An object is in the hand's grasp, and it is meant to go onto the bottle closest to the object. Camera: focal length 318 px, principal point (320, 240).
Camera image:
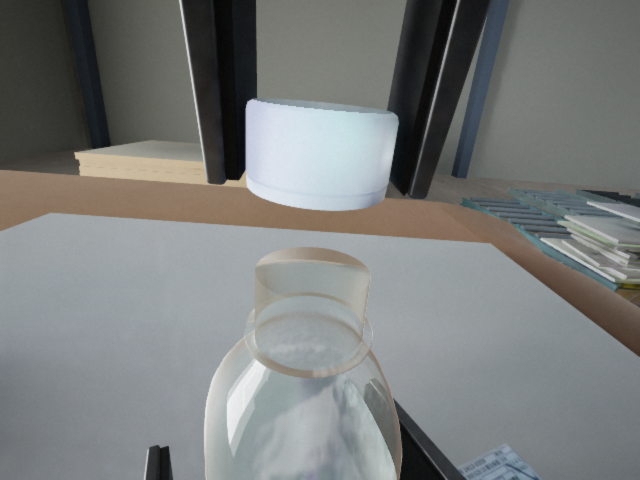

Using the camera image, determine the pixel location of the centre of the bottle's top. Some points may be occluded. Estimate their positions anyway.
(313, 269)
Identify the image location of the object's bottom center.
(316, 186)
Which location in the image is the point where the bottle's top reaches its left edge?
(255, 265)
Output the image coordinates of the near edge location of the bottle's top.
(311, 301)
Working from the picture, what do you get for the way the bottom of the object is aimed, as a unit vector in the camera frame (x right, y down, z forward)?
[-0.09, 0.90, 0.43]
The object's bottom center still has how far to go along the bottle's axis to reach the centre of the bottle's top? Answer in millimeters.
23.1 mm
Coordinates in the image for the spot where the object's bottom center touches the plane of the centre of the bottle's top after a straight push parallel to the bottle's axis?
(311, 262)
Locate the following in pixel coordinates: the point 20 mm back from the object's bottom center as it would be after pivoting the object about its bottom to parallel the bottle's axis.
(322, 107)
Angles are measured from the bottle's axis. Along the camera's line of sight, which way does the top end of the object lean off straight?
Toward the camera
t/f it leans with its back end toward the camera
true
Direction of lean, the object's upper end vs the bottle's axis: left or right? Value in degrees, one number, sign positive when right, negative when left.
1
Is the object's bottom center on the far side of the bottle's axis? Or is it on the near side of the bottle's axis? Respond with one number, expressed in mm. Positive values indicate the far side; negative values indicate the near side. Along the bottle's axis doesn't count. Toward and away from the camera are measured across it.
4.7
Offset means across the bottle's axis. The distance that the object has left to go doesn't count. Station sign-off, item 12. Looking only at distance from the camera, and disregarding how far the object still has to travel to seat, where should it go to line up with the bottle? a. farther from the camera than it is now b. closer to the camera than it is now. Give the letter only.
b
